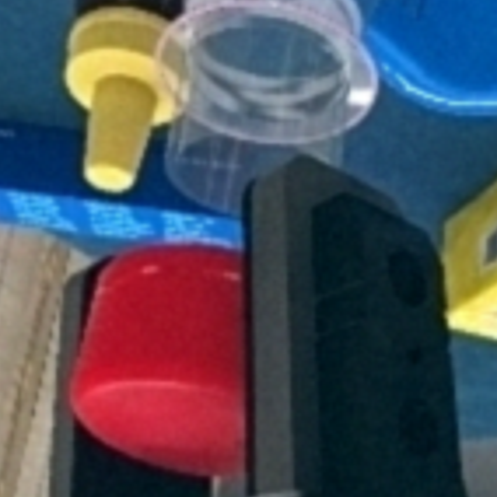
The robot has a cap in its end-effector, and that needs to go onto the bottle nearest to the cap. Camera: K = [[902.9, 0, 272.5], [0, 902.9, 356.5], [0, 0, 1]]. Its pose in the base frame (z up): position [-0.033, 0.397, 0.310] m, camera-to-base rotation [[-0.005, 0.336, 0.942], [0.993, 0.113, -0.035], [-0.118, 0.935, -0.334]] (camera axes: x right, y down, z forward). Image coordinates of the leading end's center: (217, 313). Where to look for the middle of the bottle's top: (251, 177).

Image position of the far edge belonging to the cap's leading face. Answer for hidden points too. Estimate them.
(209, 366)
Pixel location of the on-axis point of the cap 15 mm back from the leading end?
(194, 420)
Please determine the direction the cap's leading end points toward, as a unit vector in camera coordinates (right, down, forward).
[0.16, -0.87, 0.47]
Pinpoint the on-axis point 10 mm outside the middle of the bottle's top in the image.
(242, 240)
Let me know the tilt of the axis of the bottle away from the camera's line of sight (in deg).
60 degrees
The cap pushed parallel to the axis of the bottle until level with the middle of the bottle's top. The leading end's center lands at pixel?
(242, 152)
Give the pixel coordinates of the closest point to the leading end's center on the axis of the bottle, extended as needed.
(229, 332)
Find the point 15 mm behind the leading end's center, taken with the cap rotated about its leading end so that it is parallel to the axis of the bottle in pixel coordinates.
(200, 426)
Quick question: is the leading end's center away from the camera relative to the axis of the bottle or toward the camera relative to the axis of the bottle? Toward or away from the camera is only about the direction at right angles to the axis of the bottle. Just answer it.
toward
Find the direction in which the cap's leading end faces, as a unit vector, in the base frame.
[0.14, 0.04, -0.99]
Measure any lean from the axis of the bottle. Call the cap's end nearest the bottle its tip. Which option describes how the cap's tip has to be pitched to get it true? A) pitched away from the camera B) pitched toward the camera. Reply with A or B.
B
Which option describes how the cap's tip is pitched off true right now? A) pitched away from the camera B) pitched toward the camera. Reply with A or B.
A
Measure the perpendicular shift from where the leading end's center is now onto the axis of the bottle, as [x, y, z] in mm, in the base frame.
[6.4, 1.2, 0.0]
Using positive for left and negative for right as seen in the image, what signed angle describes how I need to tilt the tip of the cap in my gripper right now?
3°
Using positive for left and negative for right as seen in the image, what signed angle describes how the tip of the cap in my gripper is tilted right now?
-3°
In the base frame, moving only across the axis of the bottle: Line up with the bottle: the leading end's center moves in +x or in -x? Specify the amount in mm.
+x, 6.4 mm
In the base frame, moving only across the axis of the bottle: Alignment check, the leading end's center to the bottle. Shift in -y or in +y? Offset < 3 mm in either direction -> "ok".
ok
